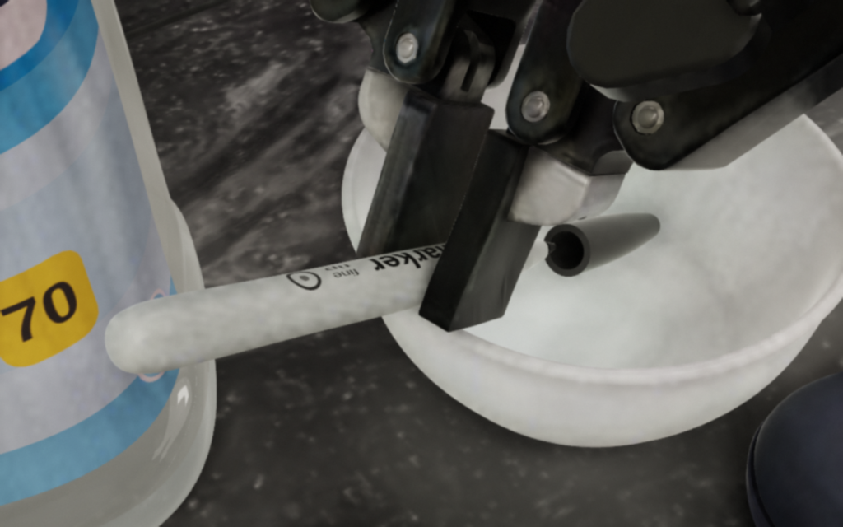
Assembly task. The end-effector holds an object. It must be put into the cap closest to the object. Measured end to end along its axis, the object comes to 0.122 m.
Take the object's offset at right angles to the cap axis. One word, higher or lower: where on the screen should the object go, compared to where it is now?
lower
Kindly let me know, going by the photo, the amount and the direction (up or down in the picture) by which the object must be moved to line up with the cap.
Down, 2 mm
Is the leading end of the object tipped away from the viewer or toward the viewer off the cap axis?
Away
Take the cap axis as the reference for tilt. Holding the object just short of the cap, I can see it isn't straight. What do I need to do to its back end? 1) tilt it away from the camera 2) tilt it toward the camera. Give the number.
1
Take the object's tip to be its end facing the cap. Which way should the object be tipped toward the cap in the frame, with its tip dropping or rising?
rising
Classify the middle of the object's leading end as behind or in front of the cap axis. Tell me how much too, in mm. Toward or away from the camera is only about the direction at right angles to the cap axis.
1 mm in front
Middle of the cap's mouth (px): (566, 250)
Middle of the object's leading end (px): (554, 246)
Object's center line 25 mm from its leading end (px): (498, 258)
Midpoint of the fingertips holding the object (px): (425, 295)
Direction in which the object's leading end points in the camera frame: [0.59, -0.12, 0.80]
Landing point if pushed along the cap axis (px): (569, 241)
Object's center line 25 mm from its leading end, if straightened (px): (496, 262)
